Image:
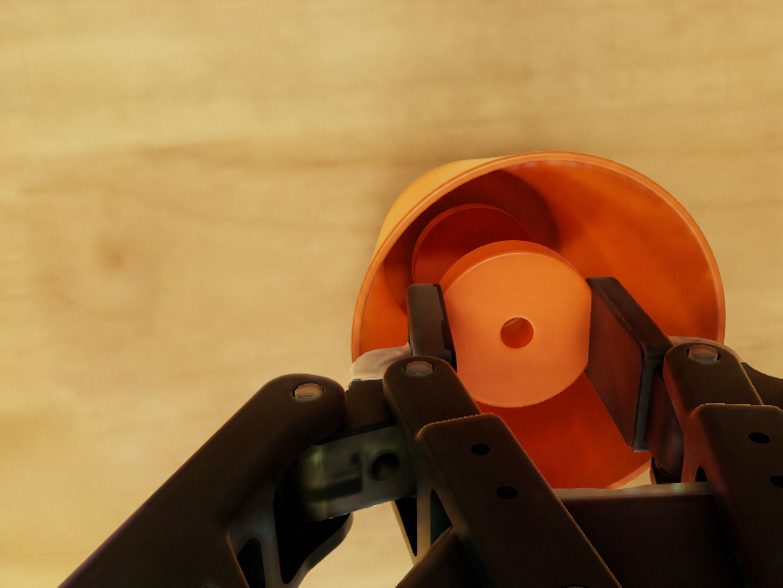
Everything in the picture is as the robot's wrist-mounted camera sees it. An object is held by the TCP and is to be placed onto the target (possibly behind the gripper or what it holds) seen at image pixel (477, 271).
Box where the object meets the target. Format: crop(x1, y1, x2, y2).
crop(280, 130, 620, 470)
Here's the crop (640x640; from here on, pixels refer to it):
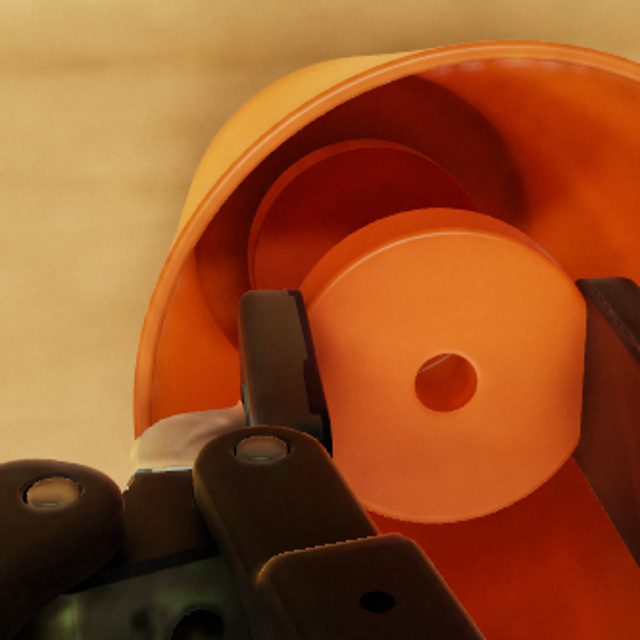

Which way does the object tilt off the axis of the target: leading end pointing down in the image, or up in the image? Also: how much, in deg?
3 deg up

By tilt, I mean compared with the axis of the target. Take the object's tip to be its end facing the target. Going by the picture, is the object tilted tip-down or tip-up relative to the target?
tip-up

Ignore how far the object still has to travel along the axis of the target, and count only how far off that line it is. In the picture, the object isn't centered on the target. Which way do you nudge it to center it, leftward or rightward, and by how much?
Rightward, 1 mm

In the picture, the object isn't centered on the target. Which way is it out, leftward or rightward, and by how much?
Leftward, 1 mm

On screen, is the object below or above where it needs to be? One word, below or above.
above
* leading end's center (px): (429, 352)
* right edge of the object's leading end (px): (578, 350)
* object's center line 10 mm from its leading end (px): (444, 382)
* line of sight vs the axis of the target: 17 deg
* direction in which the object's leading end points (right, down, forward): [-0.04, -0.32, 0.95]
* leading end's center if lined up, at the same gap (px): (440, 359)
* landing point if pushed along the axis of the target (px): (362, 260)
